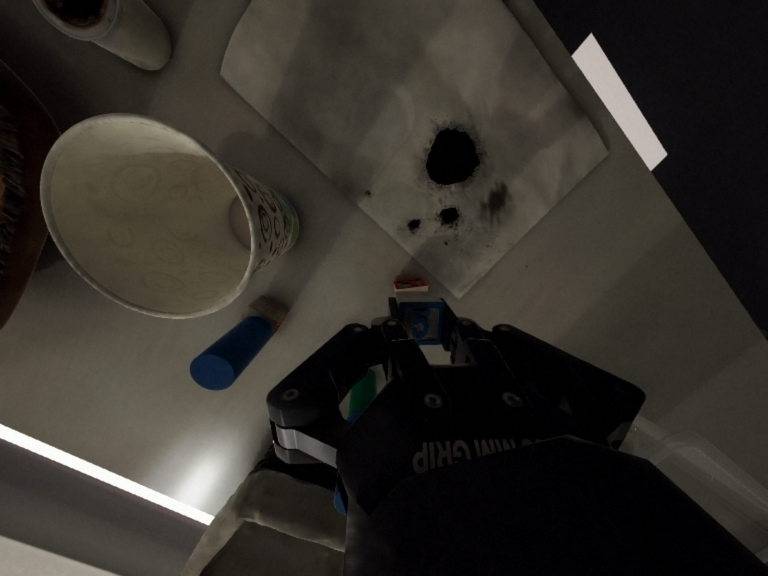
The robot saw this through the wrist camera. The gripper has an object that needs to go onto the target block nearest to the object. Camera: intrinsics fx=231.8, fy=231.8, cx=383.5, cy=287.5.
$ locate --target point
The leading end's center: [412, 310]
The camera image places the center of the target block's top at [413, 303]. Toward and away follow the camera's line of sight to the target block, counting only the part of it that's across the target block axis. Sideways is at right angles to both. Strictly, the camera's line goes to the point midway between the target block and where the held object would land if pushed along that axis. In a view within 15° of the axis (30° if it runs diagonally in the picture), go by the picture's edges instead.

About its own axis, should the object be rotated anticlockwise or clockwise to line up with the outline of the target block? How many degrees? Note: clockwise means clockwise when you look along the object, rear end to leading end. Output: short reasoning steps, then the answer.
Across its leading end, its midline runs from [393, 310] to [431, 309]
Matched to the target block, that would run from [394, 312] to [431, 307]
So it's rolled about 8° clockwise
=> anticlockwise, 8°

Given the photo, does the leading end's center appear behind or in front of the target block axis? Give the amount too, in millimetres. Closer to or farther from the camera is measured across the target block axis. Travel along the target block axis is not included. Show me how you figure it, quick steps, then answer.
Leading end at [412, 310], target block at [413, 303]
Gap along the axis ≈ 29.8 mm
Pushed straight on, it lands at [407, 297]
Its miss has a component of 8.0 px toward the viewer
Scale that way ≈ 1.03 px/mm
Offset = 8.0 / 1.03 = 7.8 mm
=> in front, 7.8 mm

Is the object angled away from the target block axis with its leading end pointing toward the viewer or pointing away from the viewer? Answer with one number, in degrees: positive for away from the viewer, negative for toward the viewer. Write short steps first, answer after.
If it were straight, the object would be seen about 24° from end-on
It's seen about 20° from end-on
Its rear end leans 24 - 20 = 4° toward the viewer, so its leading end points away from the viewer
=> 4

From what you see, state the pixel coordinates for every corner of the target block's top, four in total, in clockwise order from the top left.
[395, 289], [428, 285], [430, 316], [399, 320]

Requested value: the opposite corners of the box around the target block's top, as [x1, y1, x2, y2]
[395, 285, 430, 320]

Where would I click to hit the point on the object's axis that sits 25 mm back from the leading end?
[419, 320]

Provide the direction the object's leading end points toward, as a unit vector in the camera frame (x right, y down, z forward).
[-0.05, -0.20, 0.98]

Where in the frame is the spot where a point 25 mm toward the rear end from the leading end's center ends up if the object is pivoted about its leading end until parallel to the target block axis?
[418, 324]
